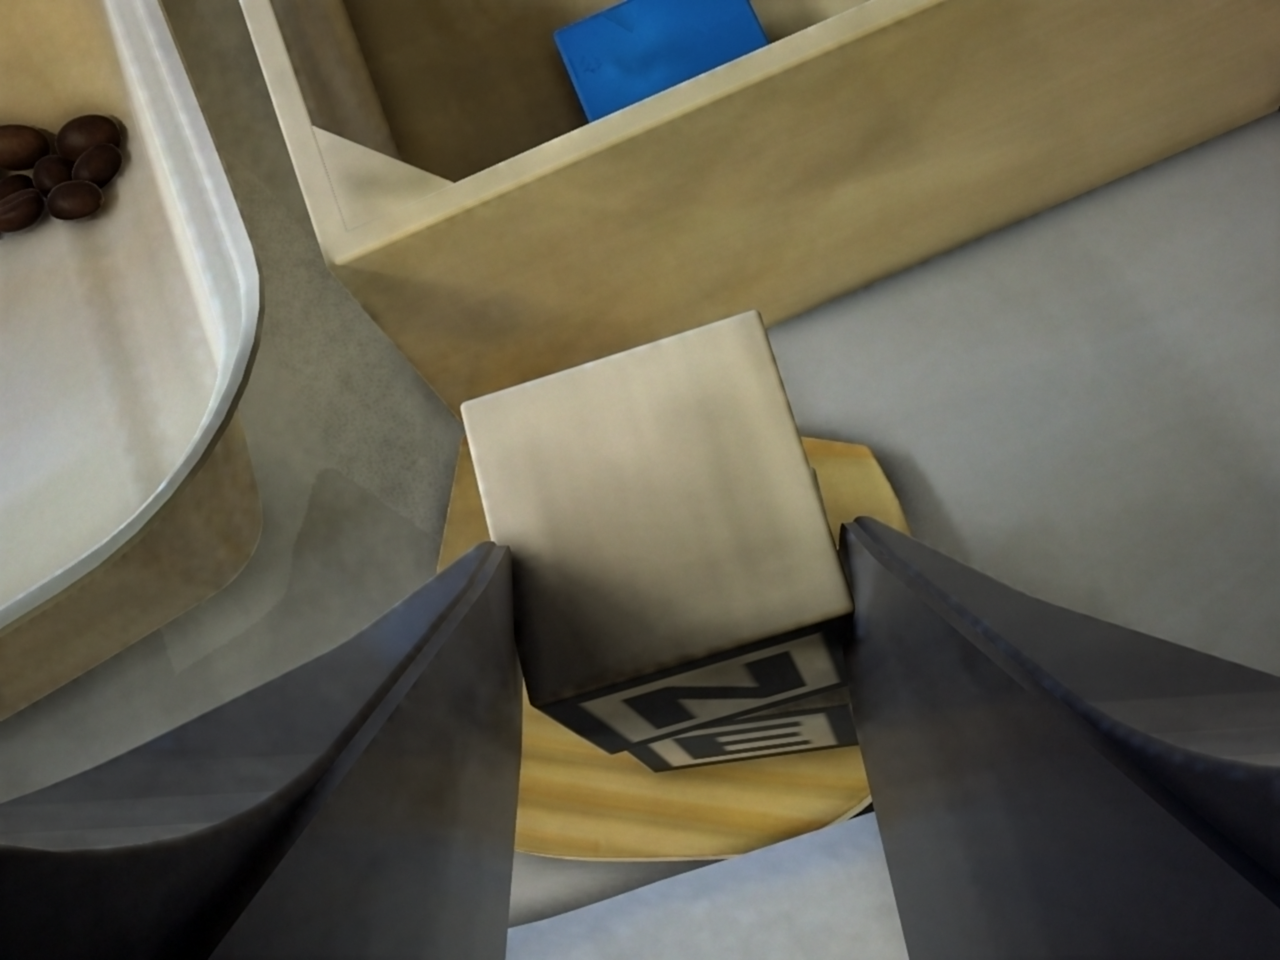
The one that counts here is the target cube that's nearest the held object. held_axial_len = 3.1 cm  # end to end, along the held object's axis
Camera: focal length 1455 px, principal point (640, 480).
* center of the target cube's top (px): (710, 599)
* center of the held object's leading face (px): (703, 586)
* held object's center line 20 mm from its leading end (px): (671, 534)
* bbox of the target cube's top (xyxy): [578, 463, 853, 738]
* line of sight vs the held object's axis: 17°
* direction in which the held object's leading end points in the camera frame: [0.19, 0.32, 0.93]
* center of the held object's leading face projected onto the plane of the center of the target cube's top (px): (723, 619)
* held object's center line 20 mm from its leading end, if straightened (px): (670, 534)
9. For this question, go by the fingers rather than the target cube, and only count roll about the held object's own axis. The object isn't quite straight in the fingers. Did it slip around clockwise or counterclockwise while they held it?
It slipped around counterclockwise, 11 degrees.
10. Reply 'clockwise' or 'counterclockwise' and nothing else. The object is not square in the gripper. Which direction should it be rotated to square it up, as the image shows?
clockwise
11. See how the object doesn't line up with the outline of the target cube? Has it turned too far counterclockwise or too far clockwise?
counterclockwise
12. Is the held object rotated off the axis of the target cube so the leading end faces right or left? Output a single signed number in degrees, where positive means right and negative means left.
0
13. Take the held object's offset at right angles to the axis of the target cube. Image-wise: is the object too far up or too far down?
Too far down
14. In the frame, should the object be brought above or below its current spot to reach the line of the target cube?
Above
